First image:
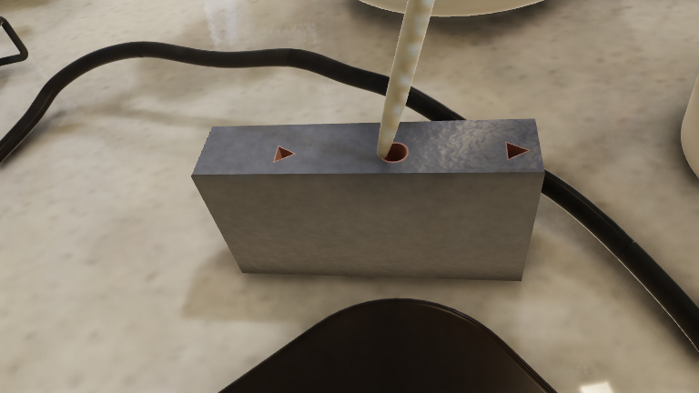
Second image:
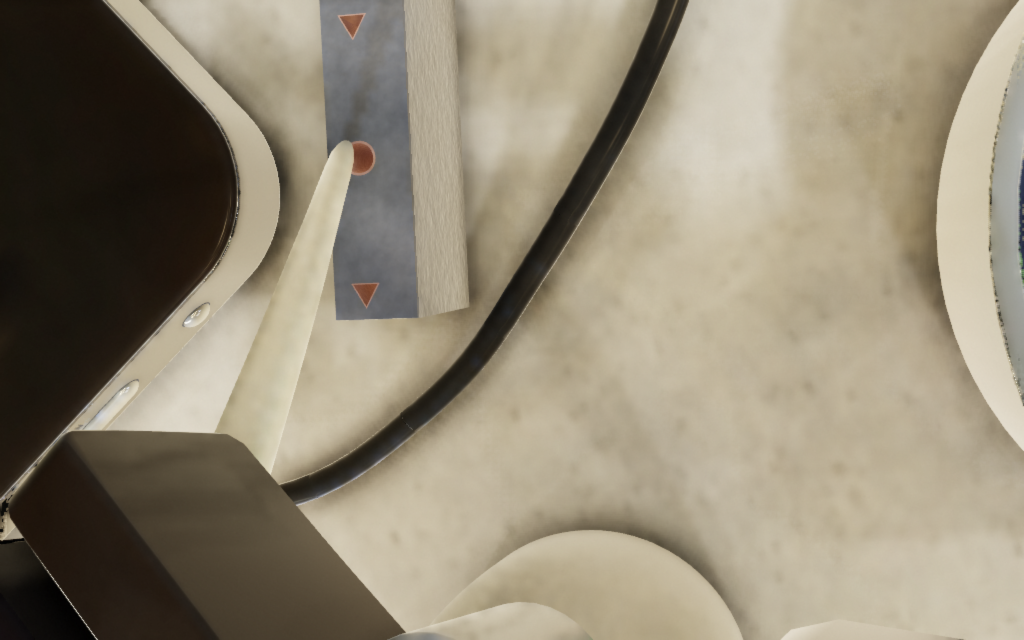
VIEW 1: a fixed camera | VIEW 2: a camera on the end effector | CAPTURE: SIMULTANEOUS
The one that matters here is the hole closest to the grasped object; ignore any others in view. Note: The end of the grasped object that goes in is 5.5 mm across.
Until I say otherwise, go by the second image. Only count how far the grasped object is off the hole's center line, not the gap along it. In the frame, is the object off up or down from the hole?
up
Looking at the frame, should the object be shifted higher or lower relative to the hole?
Lower
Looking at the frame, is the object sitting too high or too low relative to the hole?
Too high
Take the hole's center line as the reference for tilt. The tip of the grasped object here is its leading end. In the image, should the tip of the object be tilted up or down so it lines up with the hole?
down
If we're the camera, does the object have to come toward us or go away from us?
toward us
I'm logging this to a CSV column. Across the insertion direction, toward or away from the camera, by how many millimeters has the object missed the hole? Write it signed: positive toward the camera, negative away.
-3.2
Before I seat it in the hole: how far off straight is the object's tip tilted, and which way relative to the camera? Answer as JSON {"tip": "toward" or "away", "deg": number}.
{"tip": "away", "deg": 18}
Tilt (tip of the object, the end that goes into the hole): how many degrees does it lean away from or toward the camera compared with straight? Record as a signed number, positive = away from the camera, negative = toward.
18°
